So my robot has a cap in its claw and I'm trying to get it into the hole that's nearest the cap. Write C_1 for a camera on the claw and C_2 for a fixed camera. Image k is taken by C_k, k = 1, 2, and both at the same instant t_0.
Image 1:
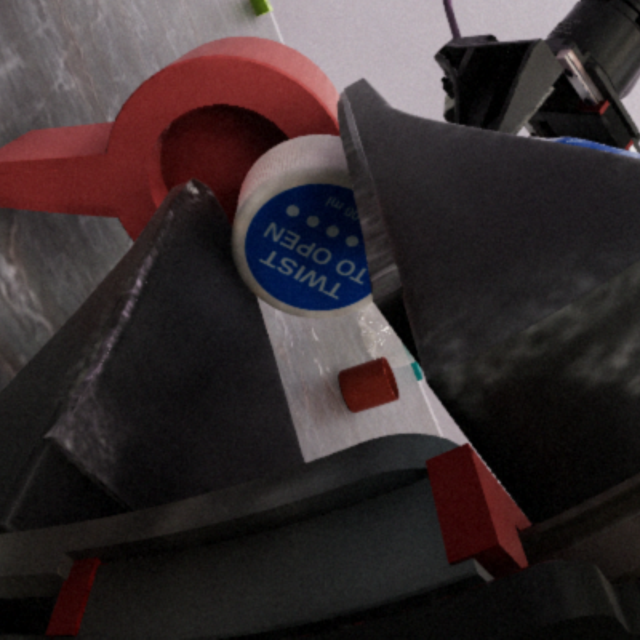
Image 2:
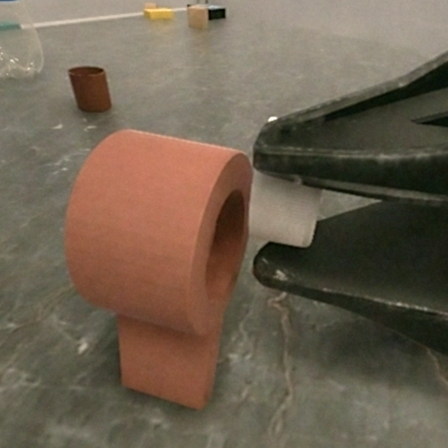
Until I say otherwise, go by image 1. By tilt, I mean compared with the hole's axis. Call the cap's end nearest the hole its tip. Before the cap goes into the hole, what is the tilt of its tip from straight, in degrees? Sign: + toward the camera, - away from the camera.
+3°
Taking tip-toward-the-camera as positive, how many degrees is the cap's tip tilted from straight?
3 degrees
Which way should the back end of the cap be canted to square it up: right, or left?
It should be canted left.
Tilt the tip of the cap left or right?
Right
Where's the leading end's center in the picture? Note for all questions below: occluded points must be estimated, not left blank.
[319, 210]
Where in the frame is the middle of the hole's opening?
[224, 181]
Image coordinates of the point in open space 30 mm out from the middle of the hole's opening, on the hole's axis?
[193, 247]
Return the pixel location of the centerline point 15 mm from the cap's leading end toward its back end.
[319, 249]
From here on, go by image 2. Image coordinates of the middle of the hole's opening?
[227, 246]
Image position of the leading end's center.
[262, 180]
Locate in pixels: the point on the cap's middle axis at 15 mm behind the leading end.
[319, 190]
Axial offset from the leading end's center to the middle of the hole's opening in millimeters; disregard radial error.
6.0 mm
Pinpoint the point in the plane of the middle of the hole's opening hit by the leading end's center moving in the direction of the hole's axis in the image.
[240, 176]
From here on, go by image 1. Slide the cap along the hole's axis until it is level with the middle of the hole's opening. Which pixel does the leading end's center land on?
[320, 198]
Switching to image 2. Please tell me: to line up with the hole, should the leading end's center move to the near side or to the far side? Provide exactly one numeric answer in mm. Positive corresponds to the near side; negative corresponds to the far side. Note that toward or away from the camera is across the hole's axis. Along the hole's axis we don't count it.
-0.7
